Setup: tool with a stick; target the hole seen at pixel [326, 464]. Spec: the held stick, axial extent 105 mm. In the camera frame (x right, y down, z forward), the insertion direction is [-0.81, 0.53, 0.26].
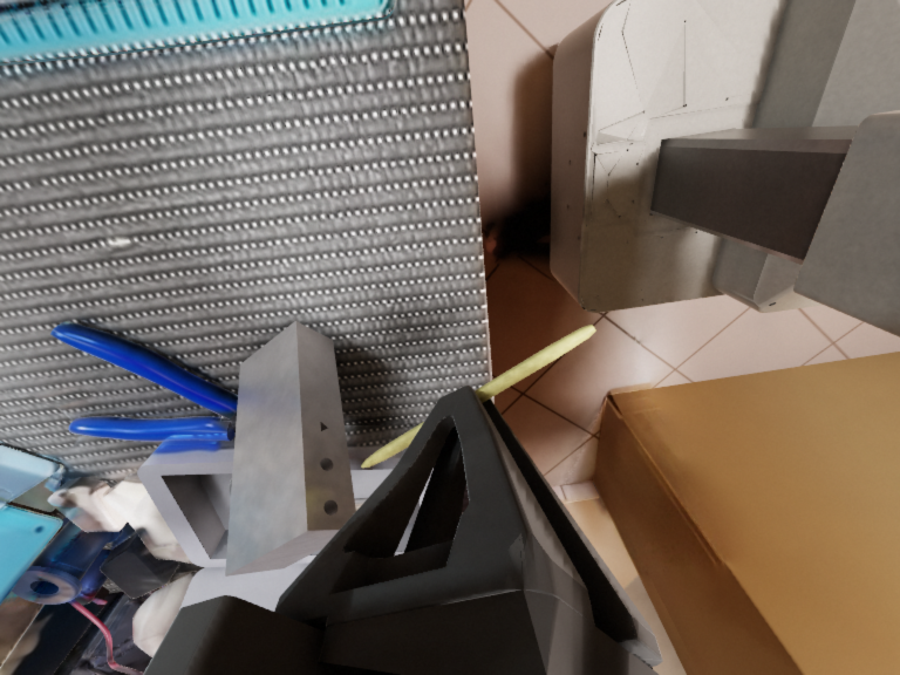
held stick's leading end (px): (362, 466)
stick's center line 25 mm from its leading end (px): (409, 438)
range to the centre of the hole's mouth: 16.2 cm
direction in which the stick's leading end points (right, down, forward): [-0.80, 0.54, 0.25]
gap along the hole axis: 12.9 mm
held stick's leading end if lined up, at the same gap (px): (349, 450)
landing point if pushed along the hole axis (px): (339, 479)
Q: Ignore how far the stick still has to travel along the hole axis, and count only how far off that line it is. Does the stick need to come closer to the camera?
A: Yes.
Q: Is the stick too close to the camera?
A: No.
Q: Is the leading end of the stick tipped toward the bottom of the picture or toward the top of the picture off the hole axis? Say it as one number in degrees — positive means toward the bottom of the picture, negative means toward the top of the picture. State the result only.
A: 1
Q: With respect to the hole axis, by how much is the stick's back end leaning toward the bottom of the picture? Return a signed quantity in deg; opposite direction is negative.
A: -1
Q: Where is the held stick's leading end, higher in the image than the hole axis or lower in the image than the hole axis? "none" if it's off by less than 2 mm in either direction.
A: lower
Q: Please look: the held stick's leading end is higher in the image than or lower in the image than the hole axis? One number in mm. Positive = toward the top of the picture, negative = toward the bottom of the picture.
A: -8.2
